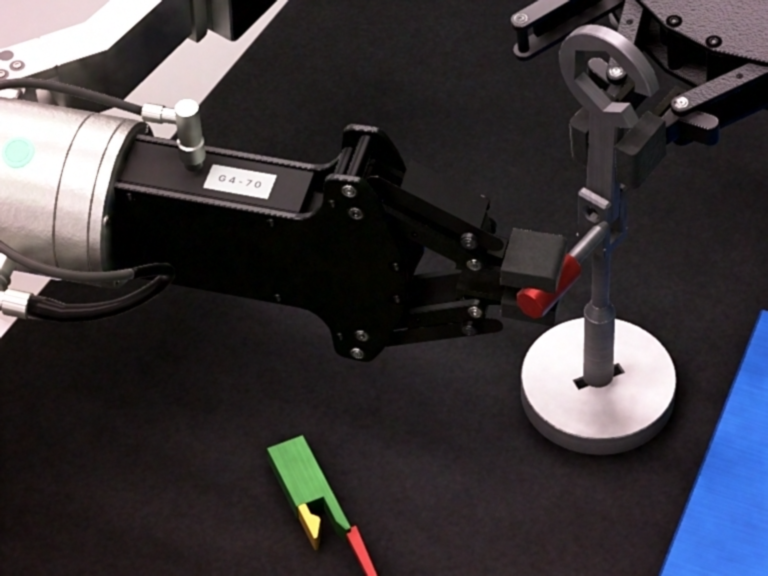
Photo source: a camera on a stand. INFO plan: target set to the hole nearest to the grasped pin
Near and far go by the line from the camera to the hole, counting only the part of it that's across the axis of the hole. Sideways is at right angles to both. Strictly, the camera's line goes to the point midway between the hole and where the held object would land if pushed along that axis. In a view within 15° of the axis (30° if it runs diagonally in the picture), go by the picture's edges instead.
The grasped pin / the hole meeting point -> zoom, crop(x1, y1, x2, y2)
crop(560, 170, 690, 300)
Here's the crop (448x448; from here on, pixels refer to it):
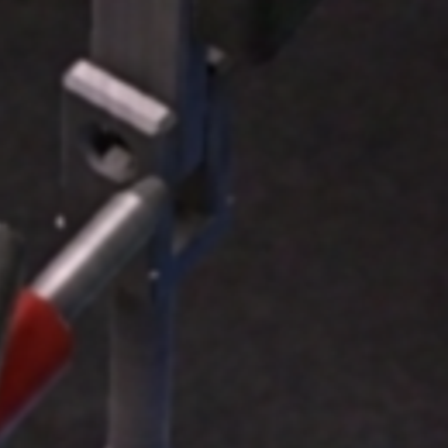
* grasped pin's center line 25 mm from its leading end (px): (9, 346)
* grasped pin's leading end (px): (159, 187)
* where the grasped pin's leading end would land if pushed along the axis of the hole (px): (171, 174)
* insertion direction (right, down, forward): [0.65, -0.61, 0.45]
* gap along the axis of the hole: 2 mm

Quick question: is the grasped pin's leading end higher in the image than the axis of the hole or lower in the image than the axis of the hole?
lower
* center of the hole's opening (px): (107, 150)

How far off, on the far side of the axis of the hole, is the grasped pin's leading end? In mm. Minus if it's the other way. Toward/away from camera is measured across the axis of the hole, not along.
-5

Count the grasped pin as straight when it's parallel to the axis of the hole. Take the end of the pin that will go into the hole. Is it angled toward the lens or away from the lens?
Away from the lens

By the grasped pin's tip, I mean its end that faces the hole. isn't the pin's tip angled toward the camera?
no
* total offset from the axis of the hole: 8 mm
